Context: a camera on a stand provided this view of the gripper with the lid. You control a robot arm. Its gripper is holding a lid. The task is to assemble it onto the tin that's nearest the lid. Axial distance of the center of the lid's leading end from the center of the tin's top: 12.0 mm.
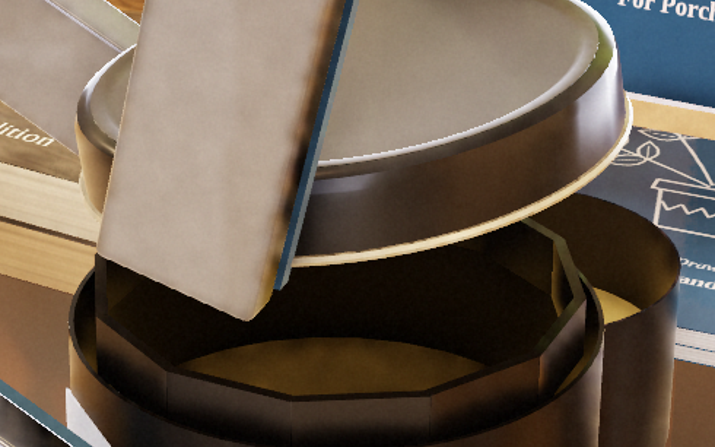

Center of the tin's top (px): (335, 274)
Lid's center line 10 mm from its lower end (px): (344, 67)
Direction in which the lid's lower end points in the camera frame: [0.13, 0.92, 0.36]
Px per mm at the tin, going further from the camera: 4.0
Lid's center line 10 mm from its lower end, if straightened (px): (356, 68)
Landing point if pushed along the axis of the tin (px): (353, 232)
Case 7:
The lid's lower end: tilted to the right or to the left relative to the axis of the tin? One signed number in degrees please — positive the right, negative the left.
9
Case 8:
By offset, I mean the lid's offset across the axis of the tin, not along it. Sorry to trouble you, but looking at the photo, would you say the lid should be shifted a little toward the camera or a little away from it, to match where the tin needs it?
toward
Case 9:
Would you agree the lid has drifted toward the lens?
No
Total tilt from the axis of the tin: 9 degrees
